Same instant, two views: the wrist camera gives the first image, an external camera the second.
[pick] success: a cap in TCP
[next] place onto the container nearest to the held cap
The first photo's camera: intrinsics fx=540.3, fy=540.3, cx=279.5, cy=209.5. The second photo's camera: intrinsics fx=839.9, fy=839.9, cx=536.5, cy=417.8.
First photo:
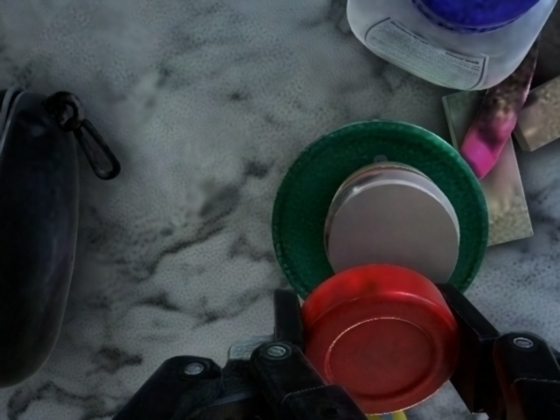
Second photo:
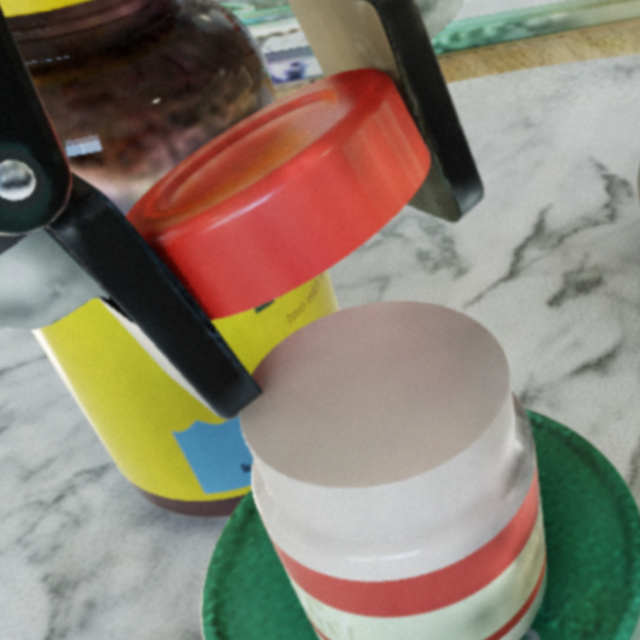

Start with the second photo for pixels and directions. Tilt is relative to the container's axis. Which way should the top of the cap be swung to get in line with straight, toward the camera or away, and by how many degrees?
Toward the camera, 13°

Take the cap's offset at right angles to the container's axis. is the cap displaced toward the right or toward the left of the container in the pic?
toward the left

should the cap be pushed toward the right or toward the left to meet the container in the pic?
toward the right

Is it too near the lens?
No

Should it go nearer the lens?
Yes

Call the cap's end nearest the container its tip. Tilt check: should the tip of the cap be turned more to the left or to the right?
left
